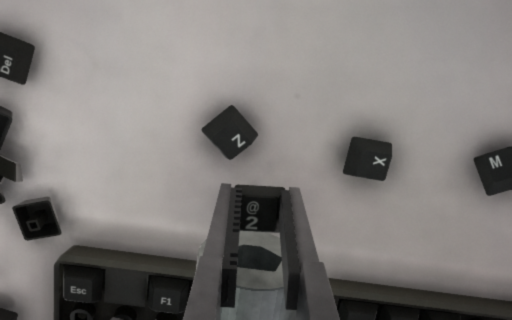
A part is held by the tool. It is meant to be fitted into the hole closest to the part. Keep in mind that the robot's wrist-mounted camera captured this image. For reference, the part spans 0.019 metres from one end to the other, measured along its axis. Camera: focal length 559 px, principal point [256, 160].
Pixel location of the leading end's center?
[257, 233]
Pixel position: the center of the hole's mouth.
[252, 256]
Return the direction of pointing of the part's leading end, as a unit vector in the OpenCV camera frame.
[-0.06, 0.93, 0.37]
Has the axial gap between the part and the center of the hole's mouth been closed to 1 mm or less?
No
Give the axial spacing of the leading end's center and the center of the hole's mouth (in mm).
8.2
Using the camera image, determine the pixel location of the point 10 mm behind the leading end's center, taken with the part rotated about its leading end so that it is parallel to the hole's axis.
[260, 209]
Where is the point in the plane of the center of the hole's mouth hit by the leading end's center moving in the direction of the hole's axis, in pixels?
[253, 252]
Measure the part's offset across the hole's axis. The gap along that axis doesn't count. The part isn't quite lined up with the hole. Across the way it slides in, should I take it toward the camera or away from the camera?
toward
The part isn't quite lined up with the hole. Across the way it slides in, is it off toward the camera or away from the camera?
away
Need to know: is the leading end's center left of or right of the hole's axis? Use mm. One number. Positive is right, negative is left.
0.2
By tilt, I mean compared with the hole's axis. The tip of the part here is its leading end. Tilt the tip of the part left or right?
Left
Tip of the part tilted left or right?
Right
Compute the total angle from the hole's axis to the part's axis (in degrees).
4
